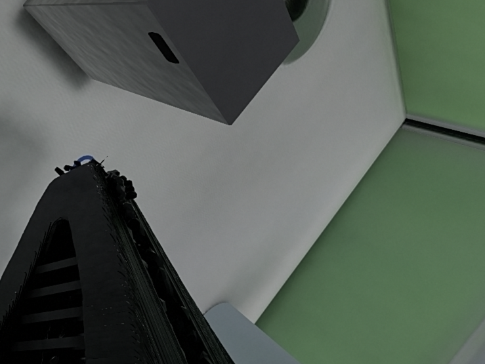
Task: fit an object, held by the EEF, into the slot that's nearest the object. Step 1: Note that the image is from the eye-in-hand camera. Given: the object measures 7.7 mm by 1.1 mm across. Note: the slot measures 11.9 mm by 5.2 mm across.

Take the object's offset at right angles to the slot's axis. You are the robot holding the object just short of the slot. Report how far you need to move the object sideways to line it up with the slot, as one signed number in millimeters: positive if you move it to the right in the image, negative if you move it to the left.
-4 mm
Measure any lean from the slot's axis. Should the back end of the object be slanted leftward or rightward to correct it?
It should be slanted leftward.
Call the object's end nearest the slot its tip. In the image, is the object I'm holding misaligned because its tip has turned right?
No
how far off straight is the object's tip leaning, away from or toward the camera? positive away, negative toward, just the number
-4°
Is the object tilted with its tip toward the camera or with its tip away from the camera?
It's tilted 4° with its tip toward the camera.
